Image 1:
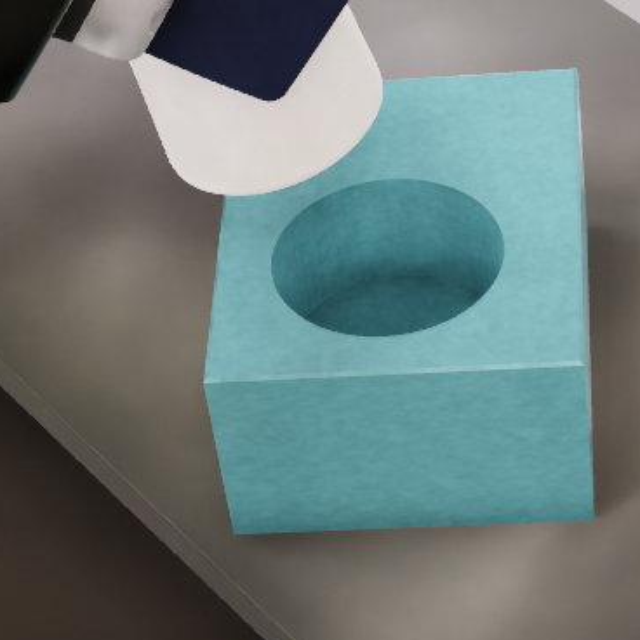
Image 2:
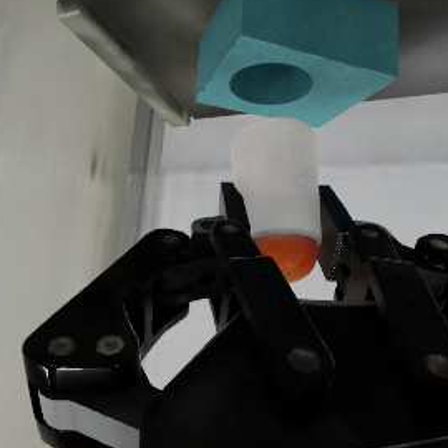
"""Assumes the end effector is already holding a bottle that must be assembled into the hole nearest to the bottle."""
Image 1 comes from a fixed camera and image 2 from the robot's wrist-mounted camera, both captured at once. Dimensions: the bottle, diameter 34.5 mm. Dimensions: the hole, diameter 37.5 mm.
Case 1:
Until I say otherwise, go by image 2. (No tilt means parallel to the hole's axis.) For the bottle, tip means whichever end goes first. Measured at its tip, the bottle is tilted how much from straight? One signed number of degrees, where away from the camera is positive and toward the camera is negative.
+11°

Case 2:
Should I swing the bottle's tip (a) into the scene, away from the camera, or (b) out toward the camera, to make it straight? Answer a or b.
b

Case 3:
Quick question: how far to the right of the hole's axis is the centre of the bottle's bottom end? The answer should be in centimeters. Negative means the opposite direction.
0.2

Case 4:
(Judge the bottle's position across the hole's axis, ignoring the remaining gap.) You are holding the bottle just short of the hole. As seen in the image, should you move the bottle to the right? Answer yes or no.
No

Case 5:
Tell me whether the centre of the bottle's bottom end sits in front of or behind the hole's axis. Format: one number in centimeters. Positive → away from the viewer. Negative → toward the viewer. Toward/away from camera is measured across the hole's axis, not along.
-1.4
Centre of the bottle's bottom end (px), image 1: (277, 122)
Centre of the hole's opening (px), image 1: (387, 255)
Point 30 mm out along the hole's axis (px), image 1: (368, 110)
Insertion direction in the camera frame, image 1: [0.13, 0.70, 0.70]
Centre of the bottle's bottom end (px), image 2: (272, 140)
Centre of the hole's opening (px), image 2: (270, 85)
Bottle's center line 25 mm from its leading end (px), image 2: (275, 195)
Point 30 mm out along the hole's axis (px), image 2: (266, 148)
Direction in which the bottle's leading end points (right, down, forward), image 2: [0.02, -0.93, 0.36]
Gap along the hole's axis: 3.2 cm
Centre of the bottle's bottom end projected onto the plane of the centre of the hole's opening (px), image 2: (275, 68)
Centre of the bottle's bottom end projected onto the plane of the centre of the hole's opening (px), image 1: (302, 278)

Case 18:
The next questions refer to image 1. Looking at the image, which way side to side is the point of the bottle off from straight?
Right
